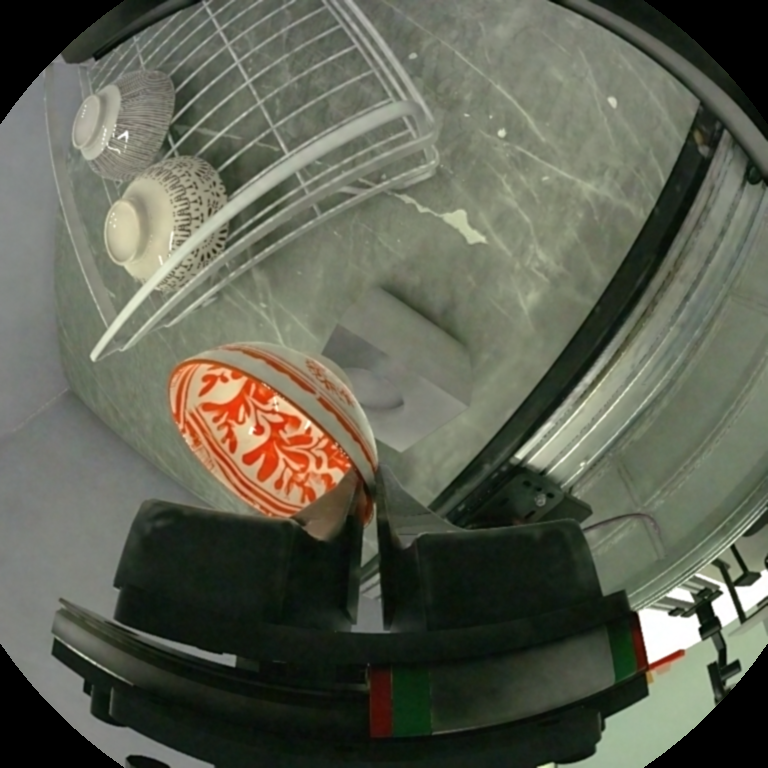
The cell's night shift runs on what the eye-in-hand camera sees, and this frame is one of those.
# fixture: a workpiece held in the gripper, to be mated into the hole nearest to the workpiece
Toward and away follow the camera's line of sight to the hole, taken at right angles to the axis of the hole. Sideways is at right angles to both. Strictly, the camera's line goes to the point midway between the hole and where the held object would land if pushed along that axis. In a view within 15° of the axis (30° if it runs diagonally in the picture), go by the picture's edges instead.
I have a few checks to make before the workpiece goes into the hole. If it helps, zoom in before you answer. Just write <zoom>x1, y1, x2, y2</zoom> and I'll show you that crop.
<zoom>140, 300, 420, 580</zoom>
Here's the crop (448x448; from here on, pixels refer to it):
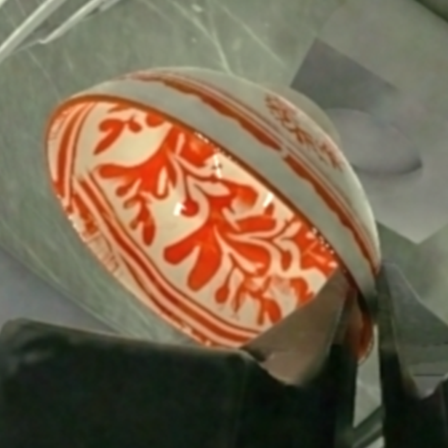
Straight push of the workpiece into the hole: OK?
No. Swing the workpiece's tail end 5° to the right and 9° away from the viewer, pivoting on its leading end. Shift the workpiece 29.4 mm to the right and 15.1 mm away from the viewer. Then slide it straight in.
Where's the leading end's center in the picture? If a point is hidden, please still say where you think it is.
(284, 137)
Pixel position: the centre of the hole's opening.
(360, 156)
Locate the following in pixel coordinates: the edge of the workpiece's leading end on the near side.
(305, 93)
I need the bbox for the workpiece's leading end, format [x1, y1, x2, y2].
[230, 81, 344, 187]
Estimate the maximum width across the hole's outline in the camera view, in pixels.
129 px
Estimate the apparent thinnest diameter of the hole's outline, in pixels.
76 px
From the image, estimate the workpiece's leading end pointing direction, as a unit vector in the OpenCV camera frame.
[0.32, -0.57, 0.75]
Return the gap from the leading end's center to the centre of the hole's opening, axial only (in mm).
20.0 mm
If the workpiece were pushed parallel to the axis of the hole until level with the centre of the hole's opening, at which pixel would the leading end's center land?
(307, 101)
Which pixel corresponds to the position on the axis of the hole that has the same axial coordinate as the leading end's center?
(342, 193)
